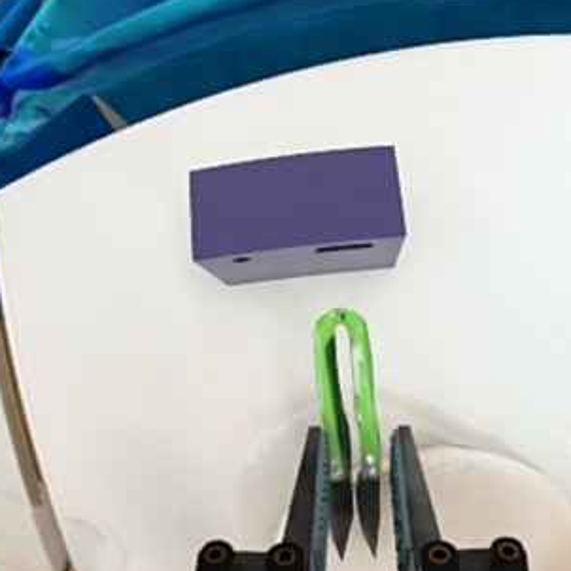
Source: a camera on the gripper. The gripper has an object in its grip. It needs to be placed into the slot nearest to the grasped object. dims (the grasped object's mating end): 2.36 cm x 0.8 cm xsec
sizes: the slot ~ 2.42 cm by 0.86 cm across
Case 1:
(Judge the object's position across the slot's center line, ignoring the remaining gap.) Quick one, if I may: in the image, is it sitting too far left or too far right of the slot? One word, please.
left
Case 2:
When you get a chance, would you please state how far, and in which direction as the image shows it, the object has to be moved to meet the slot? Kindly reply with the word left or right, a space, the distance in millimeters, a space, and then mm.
right 5.0 mm
